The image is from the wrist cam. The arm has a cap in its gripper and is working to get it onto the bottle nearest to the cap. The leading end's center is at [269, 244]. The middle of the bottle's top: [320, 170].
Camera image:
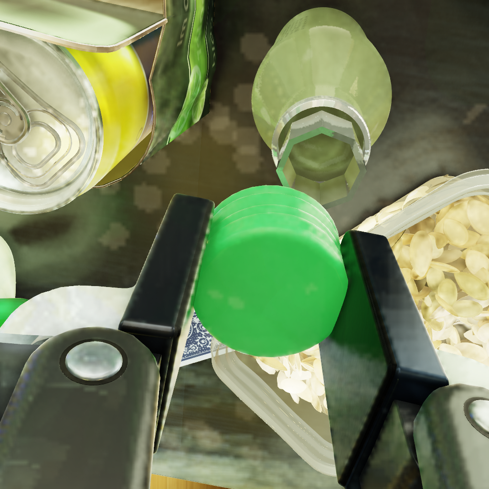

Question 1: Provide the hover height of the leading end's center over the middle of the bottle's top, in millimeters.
28 mm

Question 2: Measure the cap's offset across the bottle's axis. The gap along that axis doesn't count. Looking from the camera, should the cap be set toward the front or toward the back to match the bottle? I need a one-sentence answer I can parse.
It should be set toward the front.

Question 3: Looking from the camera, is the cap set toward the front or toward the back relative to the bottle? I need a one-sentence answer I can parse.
It is set toward the back.

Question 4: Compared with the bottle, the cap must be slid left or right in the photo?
Right

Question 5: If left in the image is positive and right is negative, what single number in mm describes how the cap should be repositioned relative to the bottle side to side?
-9 mm

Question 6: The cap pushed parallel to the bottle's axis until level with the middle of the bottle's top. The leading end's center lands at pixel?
[279, 188]

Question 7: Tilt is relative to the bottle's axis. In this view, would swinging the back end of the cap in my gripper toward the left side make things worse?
No

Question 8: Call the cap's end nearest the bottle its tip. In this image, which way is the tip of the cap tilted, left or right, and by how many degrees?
Left, 5 degrees
